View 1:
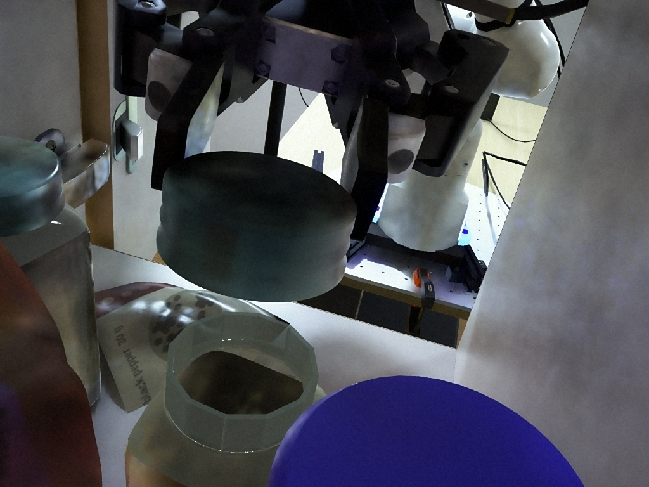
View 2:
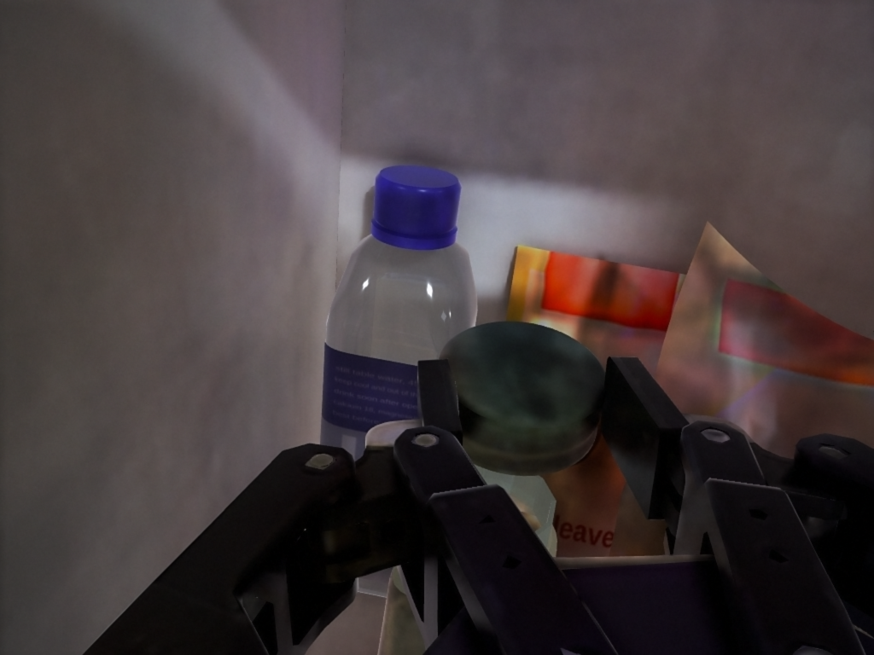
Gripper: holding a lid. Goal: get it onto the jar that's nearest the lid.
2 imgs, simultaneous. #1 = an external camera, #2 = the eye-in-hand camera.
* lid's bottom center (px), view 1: (253, 249)
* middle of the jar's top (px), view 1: (243, 360)
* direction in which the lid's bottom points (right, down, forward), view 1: [-0.20, 0.87, 0.44]
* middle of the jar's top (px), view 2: (490, 495)
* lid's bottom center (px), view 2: (513, 414)
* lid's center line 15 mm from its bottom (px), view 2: (521, 370)
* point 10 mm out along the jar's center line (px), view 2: (494, 468)
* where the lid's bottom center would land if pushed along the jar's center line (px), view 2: (496, 504)
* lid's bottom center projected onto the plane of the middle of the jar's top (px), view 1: (240, 349)
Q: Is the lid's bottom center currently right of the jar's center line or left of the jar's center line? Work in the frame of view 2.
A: right
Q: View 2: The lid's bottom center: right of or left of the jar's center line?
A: right
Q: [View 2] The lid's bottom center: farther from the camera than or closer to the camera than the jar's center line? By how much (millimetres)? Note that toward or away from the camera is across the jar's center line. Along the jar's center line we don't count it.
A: closer, 3.5 mm
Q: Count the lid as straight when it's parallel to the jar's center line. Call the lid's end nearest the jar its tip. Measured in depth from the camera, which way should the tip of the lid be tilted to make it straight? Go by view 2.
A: Toward the camera
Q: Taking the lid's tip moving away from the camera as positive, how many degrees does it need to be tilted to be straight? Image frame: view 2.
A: -7°
